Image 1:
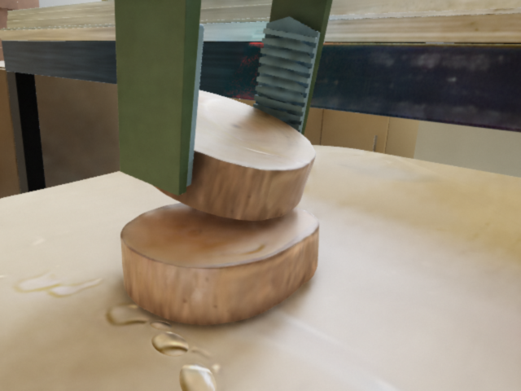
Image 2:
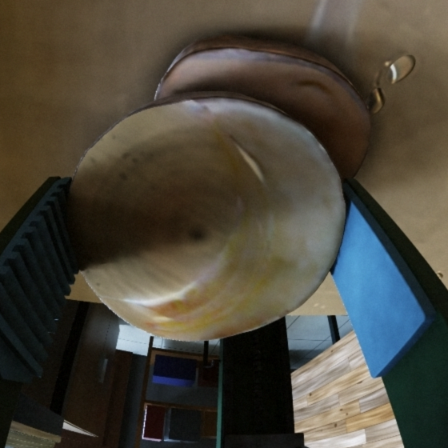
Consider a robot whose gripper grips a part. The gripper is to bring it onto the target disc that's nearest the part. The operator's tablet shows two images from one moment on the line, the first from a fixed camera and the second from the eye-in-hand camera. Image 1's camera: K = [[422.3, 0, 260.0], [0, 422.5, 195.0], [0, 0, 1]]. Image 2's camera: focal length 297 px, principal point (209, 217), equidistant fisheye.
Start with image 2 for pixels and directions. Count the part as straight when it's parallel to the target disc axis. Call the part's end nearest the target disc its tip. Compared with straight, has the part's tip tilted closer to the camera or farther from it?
Farther from the camera.

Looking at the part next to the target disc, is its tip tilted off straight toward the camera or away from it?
Its tip is tilted off away from the camera.

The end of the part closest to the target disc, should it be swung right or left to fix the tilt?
It should be swung right.

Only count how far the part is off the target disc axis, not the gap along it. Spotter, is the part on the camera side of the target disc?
No

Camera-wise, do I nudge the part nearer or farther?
nearer

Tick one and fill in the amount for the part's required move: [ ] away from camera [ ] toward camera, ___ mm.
Toward camera, 15.5 mm

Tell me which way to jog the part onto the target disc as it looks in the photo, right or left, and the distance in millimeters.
Right, 19.3 millimeters

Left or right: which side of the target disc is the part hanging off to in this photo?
left
